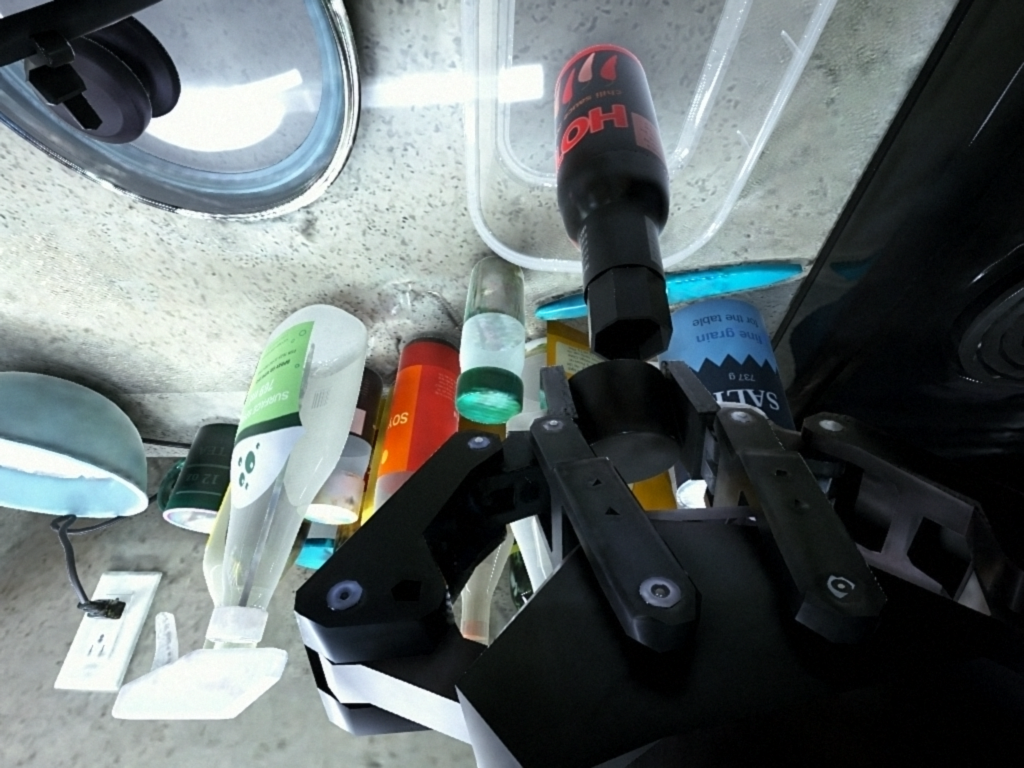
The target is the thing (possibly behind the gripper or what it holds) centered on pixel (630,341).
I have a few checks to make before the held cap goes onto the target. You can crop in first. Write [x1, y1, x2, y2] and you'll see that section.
[470, 240, 730, 500]
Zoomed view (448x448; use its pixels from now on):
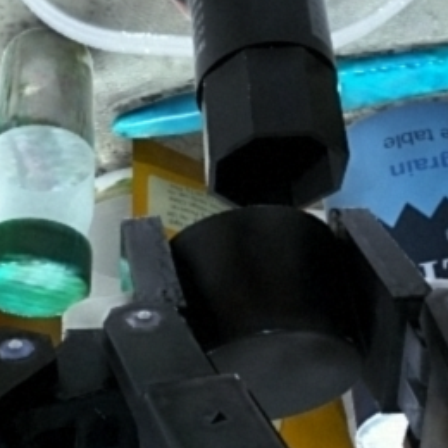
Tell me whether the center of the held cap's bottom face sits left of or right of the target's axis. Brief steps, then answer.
Leading end at (243, 262), target at (276, 175)
Gap along the axis ≈ 20.9 mm
Pushed straight on, it lands at (236, 173)
Its miss has a component of 40.0 px left
Scale that way ≈ 5.1 px/mm
Offset = 40.0 / 5.1 = 7.8 mm
Final answer: Left
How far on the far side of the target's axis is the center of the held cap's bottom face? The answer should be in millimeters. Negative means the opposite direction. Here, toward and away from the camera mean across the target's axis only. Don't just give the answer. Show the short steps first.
Leading end at (243, 262), target at (276, 175)
Gap along the axis ≈ 20.9 mm
Pushed straight on, it lands at (236, 173)
Its miss has a component of 6.4 px closer to the camera
Scale that way ≈ 2.98 px/mm
Offset = 6.4 / 2.98 = 2.1 mm
Final answer: -2.1
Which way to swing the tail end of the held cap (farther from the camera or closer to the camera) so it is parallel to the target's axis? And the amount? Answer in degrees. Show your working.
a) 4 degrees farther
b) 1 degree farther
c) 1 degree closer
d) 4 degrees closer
Leading end at (243, 262)
20 mm back along its center line: (262, 354)
If it were straight, that would be at (252, 359)
The difference has a component of 3.6 px closer to the camera
At about 2.46 px/mm, that's 3.6 / 2.46 = 1.5 mm
Its tail end leans asin(1.5 / 20) = 4° that way, so its leading end points farther from the camera
Final answer: a
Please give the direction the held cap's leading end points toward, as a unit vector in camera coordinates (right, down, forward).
[-0.04, -0.79, 0.61]
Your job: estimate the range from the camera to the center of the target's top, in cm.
18.4 cm
